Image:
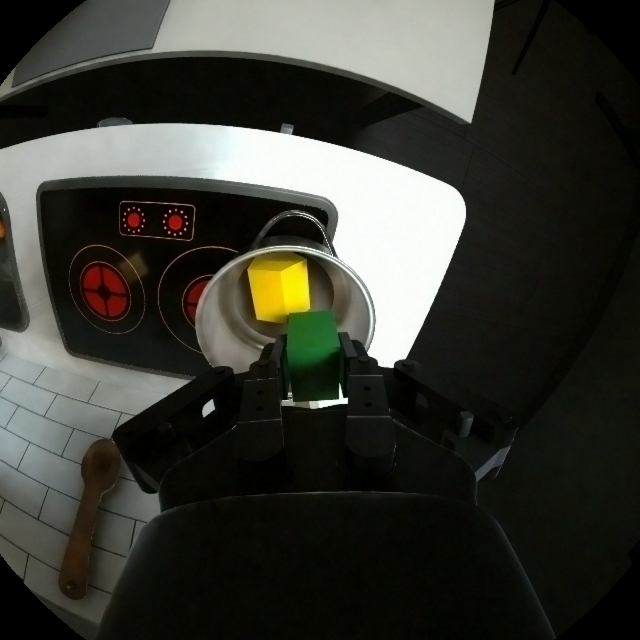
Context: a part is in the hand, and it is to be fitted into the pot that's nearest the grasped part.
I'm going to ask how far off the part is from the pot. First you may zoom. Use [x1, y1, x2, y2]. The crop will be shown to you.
[90, 110, 430, 450]
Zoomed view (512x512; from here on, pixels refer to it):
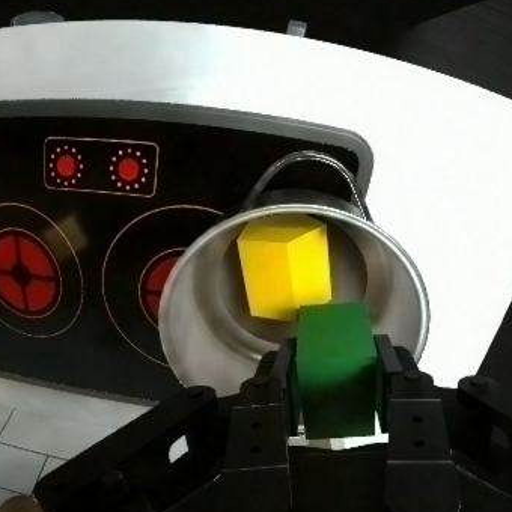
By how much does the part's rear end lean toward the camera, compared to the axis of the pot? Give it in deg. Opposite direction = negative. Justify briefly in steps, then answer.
If it were straight, the part would be seen about 37° from end-on
It's seen about 34° from end-on
Its rear end leans 37 - 34 = 3° toward the camera, so its leading end points away from the camera
Answer: 3
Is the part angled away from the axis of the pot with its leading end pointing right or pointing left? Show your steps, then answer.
Leading end at (334, 342)
30 mm back along its center line: (337, 388)
If it were straight, that would be at (343, 391)
The difference has a component of 5.4 px left
At about 2.74 px/mm, that's 5.4 / 2.74 = 2.0 mm
Its rear end leans asin(2.0 / 30) = 4° that way, so its leading end points right
Answer: Right
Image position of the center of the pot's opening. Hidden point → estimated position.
(295, 339)
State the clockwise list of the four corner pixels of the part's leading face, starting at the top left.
(299, 305), (365, 301), (366, 376), (307, 379)
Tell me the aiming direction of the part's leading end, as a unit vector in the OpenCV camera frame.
[-0.06, -0.50, 0.86]
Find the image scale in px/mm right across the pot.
2.3
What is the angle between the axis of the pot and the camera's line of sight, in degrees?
36 deg
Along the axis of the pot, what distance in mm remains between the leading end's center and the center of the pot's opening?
7.2 mm
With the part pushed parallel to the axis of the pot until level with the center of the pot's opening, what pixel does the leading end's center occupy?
(333, 333)
